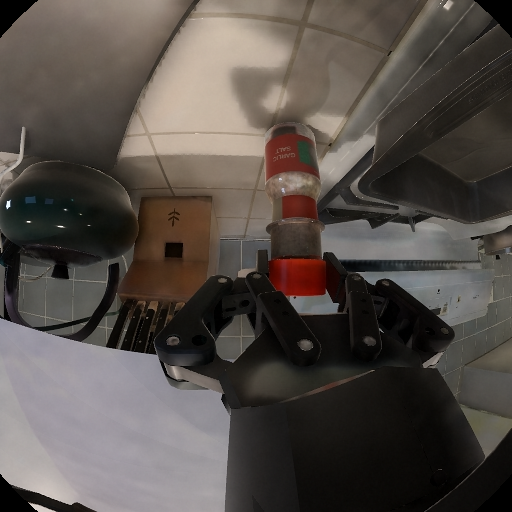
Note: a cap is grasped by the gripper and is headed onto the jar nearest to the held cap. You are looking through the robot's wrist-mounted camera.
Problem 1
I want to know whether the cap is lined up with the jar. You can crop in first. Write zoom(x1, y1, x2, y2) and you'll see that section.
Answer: zoom(260, 220, 370, 330)
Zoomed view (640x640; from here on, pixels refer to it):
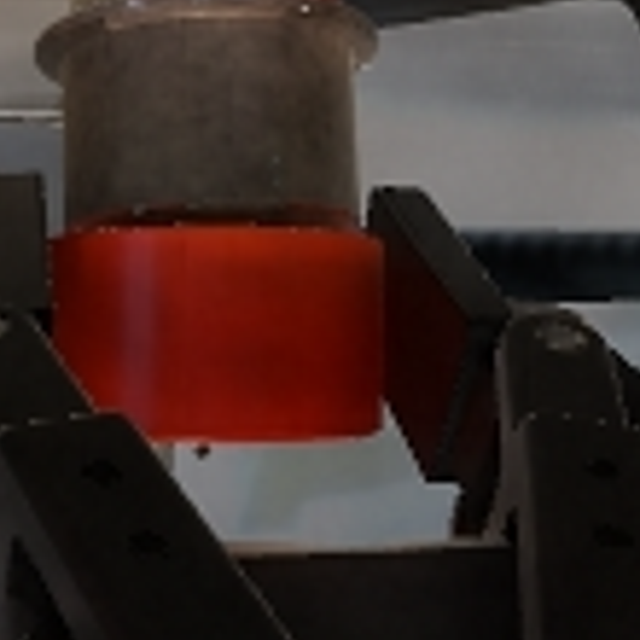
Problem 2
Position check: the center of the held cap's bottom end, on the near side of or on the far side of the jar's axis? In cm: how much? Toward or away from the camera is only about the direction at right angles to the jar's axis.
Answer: Can't tell exactly from this view: somewhere between 1.6 cm to the near side and 0.2 cm to the far side. A closer look or another angle would help.
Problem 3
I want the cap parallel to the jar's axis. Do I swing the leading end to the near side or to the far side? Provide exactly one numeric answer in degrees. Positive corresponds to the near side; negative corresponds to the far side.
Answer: -4
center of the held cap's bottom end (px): (210, 243)
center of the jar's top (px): (213, 230)
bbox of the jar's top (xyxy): [63, 201, 362, 253]
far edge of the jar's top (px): (214, 253)
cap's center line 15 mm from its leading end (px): (210, 365)
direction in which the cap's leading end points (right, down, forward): [0.02, -0.99, 0.12]
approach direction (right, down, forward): [0.00, -0.98, 0.19]
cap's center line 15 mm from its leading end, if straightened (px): (213, 364)
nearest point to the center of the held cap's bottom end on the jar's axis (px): (214, 245)
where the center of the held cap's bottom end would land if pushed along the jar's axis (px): (210, 228)
